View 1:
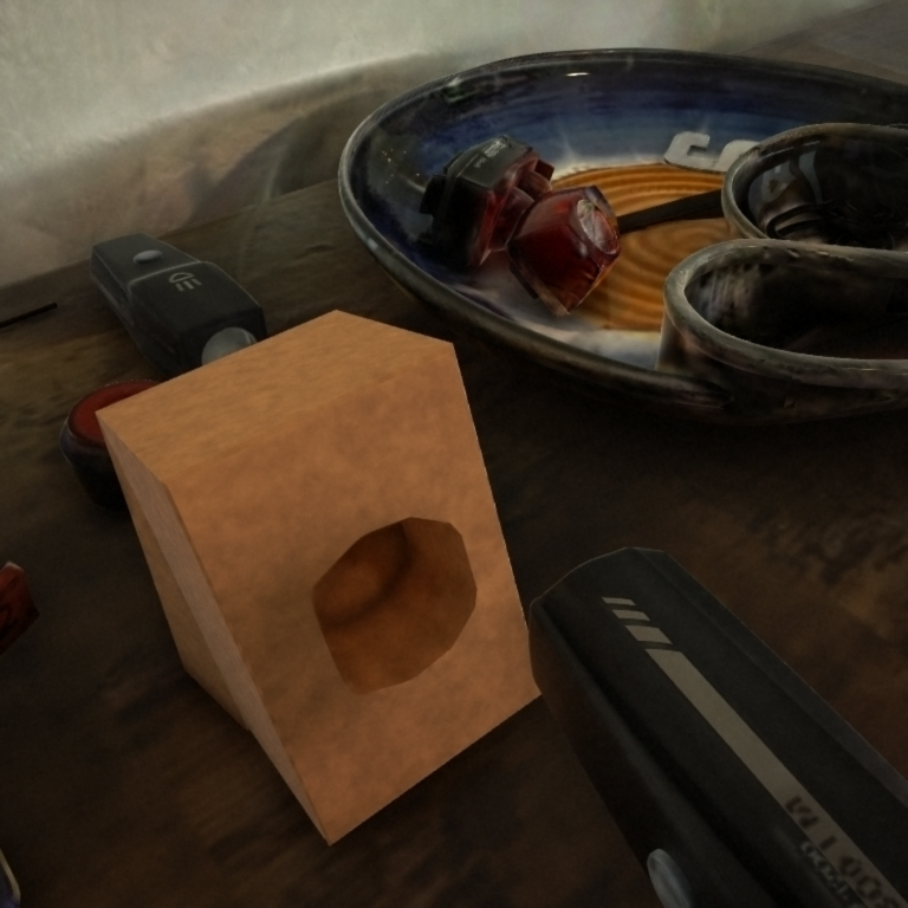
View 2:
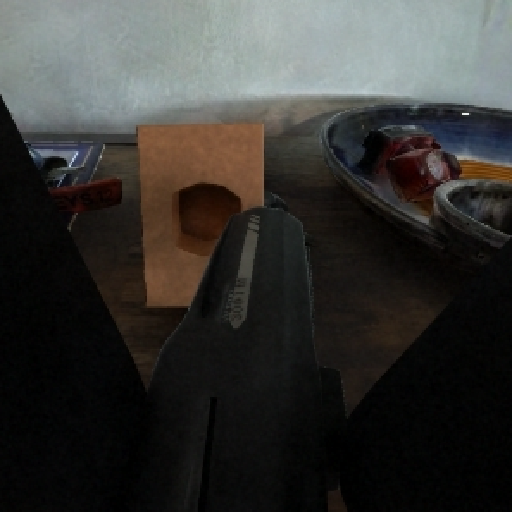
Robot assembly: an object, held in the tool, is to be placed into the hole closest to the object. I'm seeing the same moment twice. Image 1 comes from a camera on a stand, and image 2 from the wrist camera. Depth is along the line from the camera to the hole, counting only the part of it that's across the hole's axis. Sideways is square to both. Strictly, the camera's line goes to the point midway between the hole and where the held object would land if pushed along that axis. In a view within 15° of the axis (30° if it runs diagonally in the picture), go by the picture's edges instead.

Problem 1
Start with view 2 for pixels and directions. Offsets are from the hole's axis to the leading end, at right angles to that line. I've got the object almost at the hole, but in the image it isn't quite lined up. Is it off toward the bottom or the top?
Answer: bottom

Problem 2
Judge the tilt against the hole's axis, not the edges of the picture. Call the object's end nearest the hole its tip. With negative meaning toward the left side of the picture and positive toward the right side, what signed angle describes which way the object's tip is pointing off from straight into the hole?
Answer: +9°

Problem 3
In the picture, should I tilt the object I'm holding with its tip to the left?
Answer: Yes

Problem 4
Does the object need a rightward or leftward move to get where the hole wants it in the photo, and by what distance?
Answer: Leftward, 21.4 mm

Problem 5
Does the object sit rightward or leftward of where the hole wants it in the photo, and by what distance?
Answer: Rightward, 21.4 mm

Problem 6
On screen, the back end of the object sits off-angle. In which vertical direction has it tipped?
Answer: Down

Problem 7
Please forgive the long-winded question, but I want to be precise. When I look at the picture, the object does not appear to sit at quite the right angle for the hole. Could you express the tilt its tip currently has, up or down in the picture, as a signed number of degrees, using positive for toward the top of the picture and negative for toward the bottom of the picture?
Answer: +18°
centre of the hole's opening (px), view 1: (396, 605)
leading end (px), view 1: (587, 608)
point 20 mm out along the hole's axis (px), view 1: (461, 658)
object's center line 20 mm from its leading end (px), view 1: (667, 706)
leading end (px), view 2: (263, 238)
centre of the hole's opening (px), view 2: (205, 219)
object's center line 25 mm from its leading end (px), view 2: (258, 284)
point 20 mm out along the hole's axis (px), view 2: (202, 231)
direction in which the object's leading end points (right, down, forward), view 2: [0.16, -0.46, 0.87]
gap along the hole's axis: 24.6 mm
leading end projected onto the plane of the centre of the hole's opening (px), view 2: (257, 223)
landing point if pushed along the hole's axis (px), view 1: (497, 554)

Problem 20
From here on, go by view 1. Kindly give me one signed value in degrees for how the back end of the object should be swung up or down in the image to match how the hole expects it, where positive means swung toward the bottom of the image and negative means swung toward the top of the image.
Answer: -17°

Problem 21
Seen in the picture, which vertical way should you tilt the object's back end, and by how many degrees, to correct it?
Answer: Up, 17°

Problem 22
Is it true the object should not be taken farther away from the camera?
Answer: Yes
